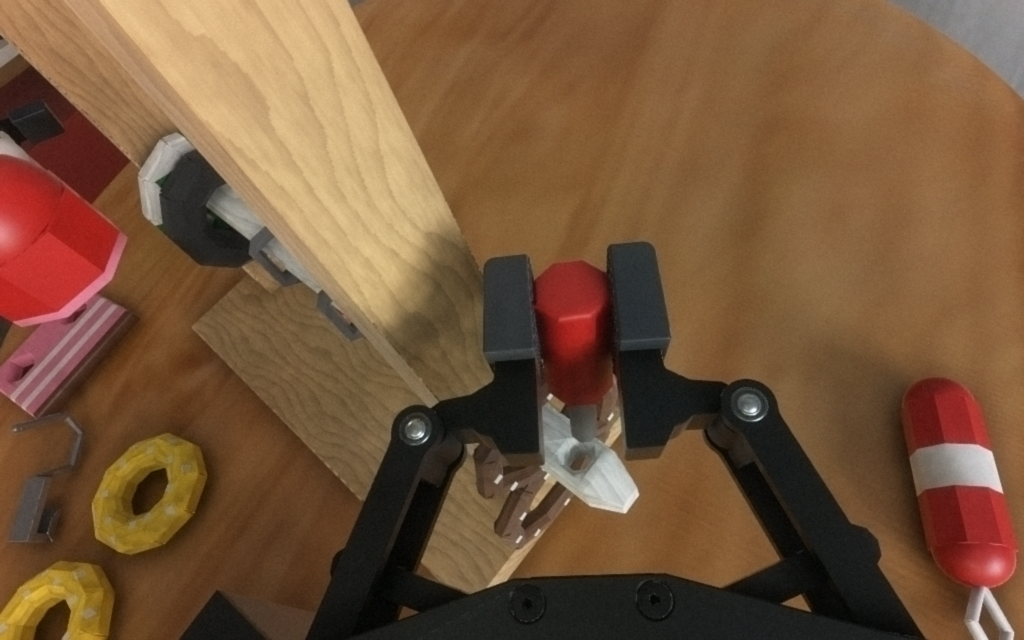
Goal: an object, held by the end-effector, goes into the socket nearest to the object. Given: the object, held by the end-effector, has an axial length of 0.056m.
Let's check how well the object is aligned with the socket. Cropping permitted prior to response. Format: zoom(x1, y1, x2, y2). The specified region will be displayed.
zoom(540, 380, 690, 530)
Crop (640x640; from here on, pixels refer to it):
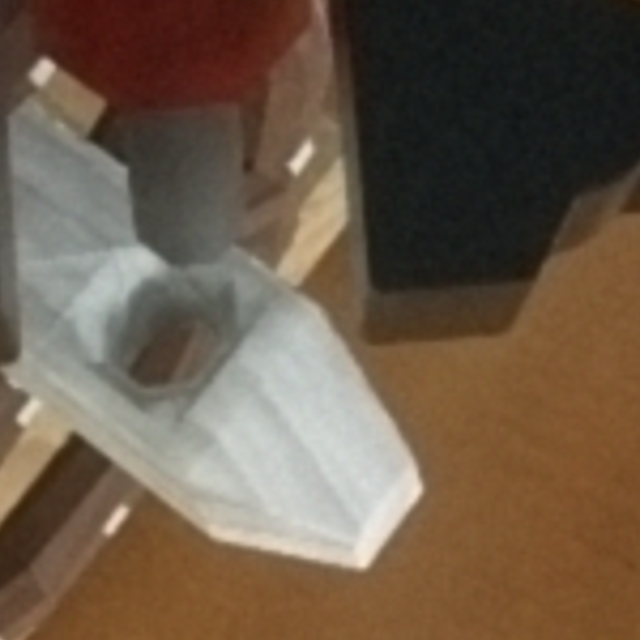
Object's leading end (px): (191, 246)
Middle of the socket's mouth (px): (157, 320)
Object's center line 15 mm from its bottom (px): (179, 116)
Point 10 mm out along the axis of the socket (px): (129, 261)
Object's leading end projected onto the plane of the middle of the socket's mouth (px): (216, 309)
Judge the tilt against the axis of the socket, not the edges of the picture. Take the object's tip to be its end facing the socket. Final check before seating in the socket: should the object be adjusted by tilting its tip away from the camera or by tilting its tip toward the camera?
It should be adjusted by tilting its tip 3° away from the camera.
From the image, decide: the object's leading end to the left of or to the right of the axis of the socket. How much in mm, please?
3.5 mm right
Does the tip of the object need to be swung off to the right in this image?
Yes.
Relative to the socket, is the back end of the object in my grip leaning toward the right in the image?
Yes
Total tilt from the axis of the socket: 8°
